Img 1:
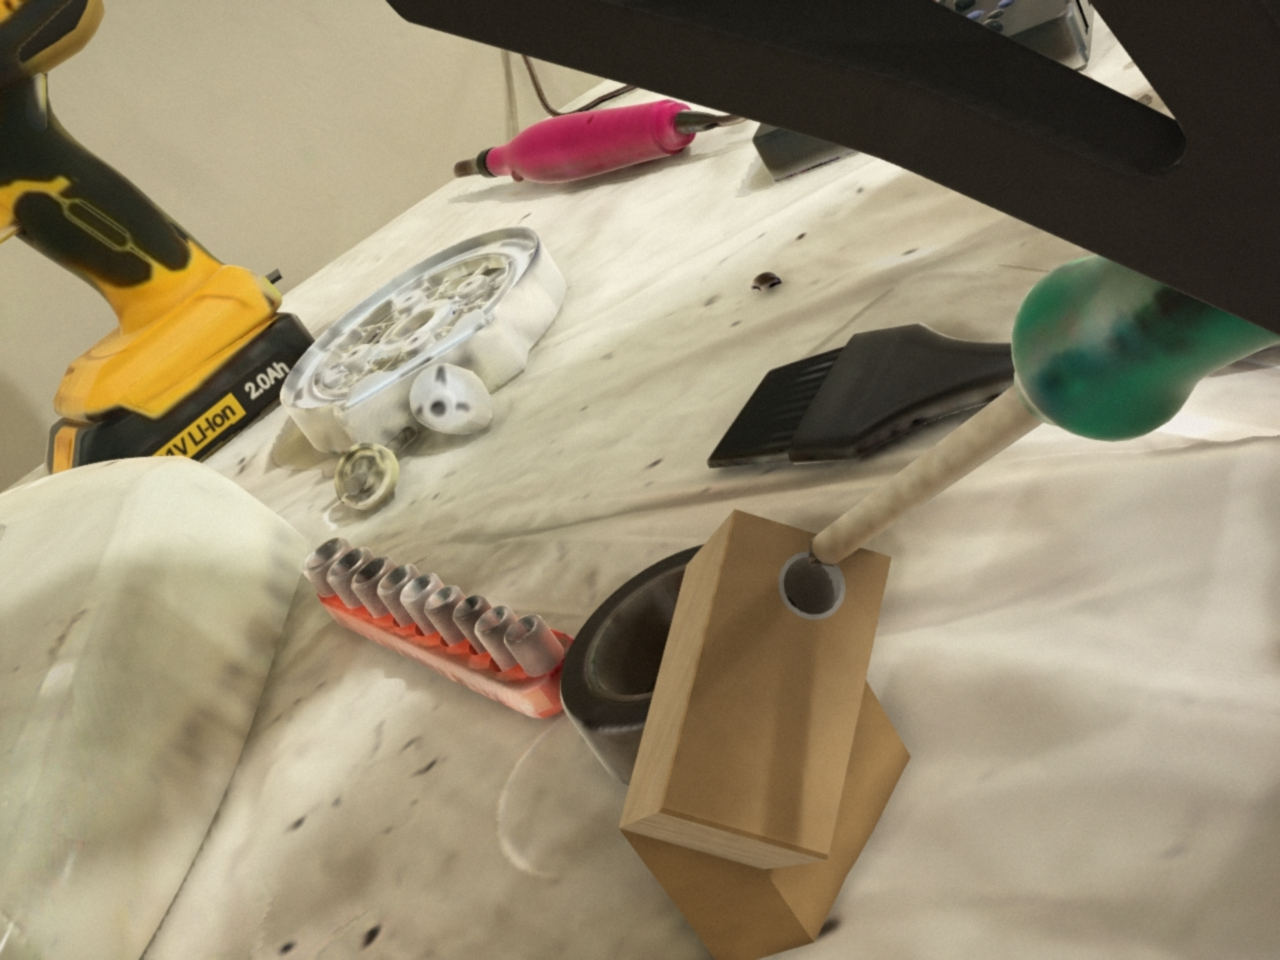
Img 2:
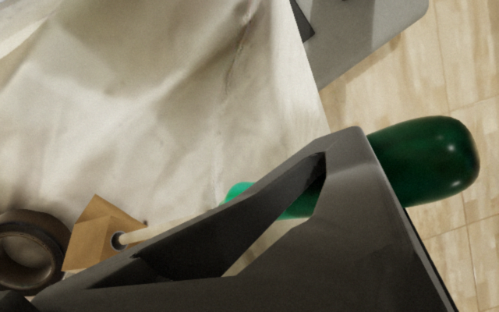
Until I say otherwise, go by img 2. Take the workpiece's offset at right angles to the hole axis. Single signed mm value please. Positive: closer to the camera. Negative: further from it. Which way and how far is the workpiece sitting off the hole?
3
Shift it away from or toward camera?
Away
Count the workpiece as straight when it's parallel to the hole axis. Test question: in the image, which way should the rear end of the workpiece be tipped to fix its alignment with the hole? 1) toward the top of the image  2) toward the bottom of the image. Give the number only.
2
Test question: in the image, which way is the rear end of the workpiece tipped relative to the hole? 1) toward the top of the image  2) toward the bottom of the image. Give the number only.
1
